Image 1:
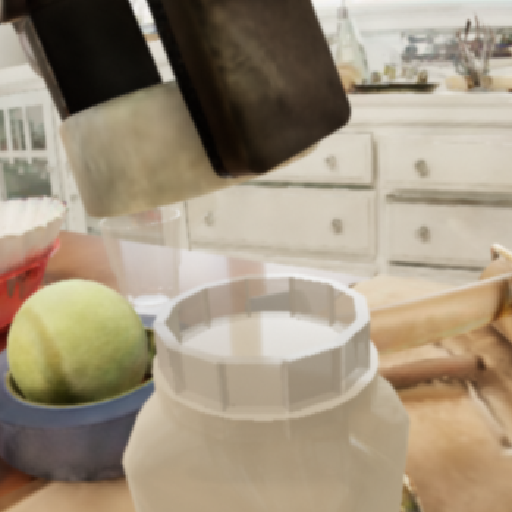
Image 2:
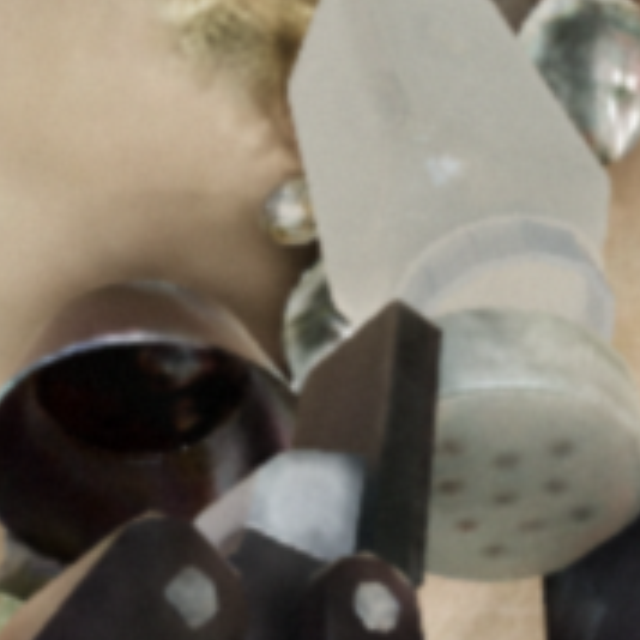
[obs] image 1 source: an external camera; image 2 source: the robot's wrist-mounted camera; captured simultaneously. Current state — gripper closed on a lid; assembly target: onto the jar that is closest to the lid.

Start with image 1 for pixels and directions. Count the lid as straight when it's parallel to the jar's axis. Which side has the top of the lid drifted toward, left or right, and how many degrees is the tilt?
Left, 12°

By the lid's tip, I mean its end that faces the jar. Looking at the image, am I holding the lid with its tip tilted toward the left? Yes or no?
No

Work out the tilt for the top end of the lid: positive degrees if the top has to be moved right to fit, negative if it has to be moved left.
+12°

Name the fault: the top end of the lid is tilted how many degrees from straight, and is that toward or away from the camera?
3 degrees away from the camera

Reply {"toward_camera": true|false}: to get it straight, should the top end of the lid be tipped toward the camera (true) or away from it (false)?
{"toward_camera": true}

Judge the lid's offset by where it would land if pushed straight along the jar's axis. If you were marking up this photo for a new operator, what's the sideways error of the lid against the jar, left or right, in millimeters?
Left, 8 mm

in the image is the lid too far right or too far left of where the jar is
too far left

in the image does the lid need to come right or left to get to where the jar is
right

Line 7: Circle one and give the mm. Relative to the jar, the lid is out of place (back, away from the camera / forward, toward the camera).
Back, away from the camera, 9 mm
